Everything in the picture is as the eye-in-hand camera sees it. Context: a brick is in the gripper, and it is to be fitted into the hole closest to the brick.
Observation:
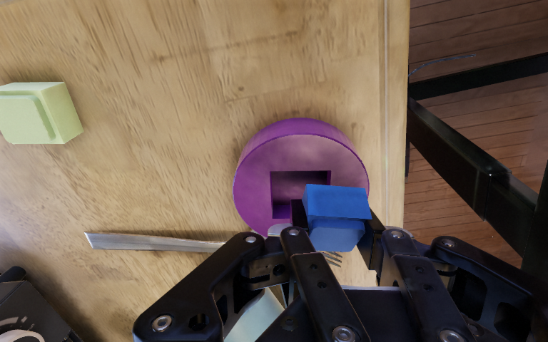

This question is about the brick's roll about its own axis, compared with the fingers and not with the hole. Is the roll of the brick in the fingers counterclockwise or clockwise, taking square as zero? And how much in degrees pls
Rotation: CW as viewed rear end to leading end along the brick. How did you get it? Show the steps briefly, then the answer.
Across its leading end, its midline runs from (301, 200) to (356, 204)
Square in the fingers, that would run from (301, 201) to (356, 202)
So it's rolled about 5° clockwise
Answer: Clockwise, 5 degrees
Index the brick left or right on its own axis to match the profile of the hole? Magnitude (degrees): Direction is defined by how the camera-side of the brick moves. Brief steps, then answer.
Across its leading end, its midline runs from (301, 200) to (356, 204)
Matched to the hole, that would run from (301, 202) to (357, 201)
So it's rolled about 8° right
Answer: Left, 8 degrees
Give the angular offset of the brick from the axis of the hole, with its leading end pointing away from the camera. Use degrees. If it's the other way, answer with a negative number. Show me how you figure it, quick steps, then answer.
Leading end at (328, 202)
20 mm back along its center line: (332, 233)
If it were straight, that would be at (334, 225)
The difference has a component of 9.5 px away from the camera
At about 1.43 px/mm, that's 9.5 / 1.43 = 6.6 mm
Its rear end leans asin(6.6 / 20) = 19° that way, so its leading end points toward the camera
Answer: -19
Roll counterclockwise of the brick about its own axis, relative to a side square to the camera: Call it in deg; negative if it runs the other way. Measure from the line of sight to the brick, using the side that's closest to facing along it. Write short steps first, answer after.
Across its leading end, its midline runs from (301, 200) to (356, 204)
Square to the camera, that would run from (301, 205) to (357, 199)
So it's rolled about 17° clockwise
Answer: -17
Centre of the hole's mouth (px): (300, 195)
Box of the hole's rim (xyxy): [269, 170, 331, 219]
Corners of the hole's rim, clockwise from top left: (269, 171), (331, 170), (327, 218), (272, 219)
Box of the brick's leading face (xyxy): [297, 183, 365, 218]
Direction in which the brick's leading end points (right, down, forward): [0.02, -0.77, 0.64]
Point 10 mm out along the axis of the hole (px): (300, 205)
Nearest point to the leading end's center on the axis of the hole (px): (301, 207)
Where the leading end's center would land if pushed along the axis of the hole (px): (326, 191)
